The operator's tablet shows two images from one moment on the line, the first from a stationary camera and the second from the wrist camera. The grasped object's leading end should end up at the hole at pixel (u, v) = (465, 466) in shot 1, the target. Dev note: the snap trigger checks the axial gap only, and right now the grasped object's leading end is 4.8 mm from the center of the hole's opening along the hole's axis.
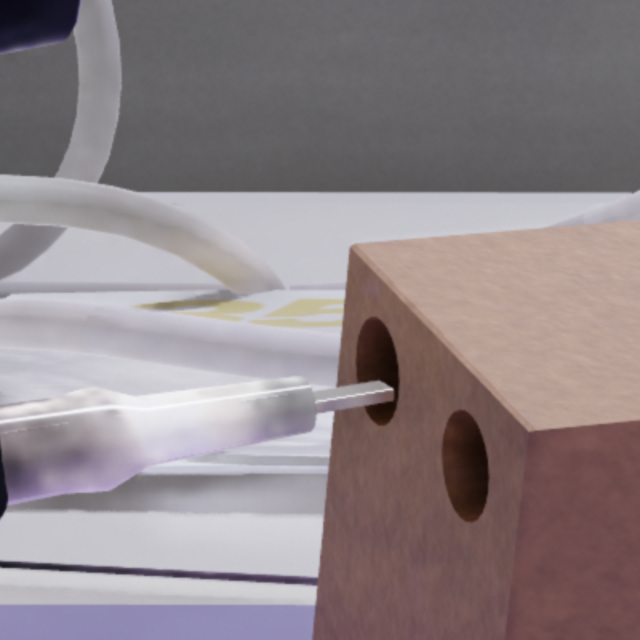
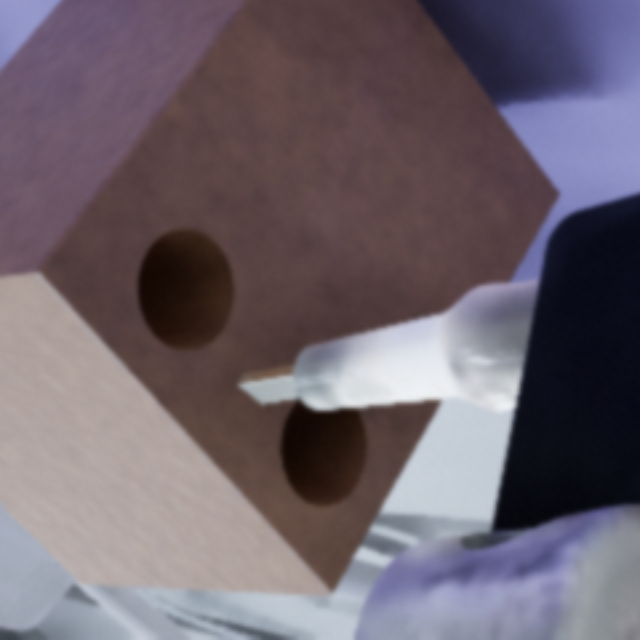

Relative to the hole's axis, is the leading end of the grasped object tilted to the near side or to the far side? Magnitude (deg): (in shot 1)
Far side, 2°
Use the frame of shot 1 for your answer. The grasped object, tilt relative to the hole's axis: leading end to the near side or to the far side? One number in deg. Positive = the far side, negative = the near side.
2
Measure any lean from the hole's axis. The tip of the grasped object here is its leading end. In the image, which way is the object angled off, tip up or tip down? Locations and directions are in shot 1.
Tip up
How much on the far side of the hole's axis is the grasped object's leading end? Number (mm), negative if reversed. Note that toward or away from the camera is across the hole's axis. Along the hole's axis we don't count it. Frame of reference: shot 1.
5
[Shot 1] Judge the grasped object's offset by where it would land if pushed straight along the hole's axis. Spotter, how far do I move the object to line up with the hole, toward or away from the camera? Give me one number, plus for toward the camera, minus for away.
+5 mm
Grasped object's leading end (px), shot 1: (387, 390)
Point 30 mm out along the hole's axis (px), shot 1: (155, 497)
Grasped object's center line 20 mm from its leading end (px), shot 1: (187, 424)
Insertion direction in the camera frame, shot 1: [0.92, -0.10, 0.38]
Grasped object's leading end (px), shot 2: (251, 388)
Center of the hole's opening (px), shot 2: (186, 289)
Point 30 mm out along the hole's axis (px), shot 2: (439, 262)
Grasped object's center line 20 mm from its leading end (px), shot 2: (416, 360)
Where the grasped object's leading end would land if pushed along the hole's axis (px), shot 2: (215, 390)
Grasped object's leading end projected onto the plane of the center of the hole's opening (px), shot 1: (435, 385)
